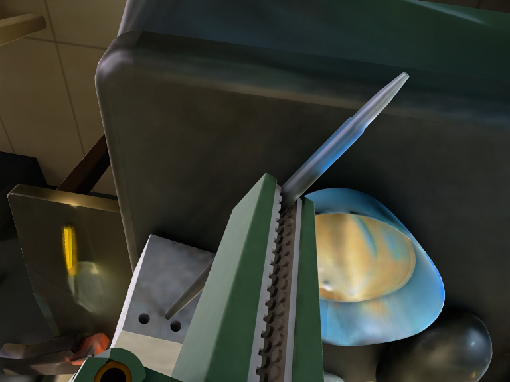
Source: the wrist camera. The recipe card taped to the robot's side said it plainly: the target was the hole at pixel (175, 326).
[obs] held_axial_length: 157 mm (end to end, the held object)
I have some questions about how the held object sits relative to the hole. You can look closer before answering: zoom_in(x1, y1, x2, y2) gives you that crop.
zoom_in(110, 260, 210, 360)
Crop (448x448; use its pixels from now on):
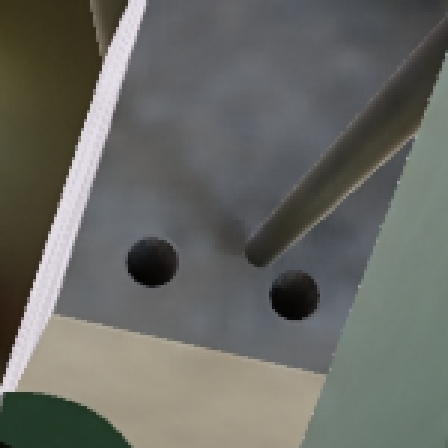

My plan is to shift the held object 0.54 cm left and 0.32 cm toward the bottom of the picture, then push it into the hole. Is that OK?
No. That move goes the wrong way. Swing the held object's rear end 7 deg left, pivoting on its leading end. Shift the held object 0.54 cm right and 0.32 cm toward the bottom of the picture. Then slide it straight in.
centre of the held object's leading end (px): (256, 254)
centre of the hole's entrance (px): (294, 295)
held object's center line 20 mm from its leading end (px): (331, 178)
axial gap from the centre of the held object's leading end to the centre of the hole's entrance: 0.14 cm
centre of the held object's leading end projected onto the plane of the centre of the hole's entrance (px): (253, 259)
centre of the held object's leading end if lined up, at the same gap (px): (298, 290)
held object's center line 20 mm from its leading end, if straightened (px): (310, 171)
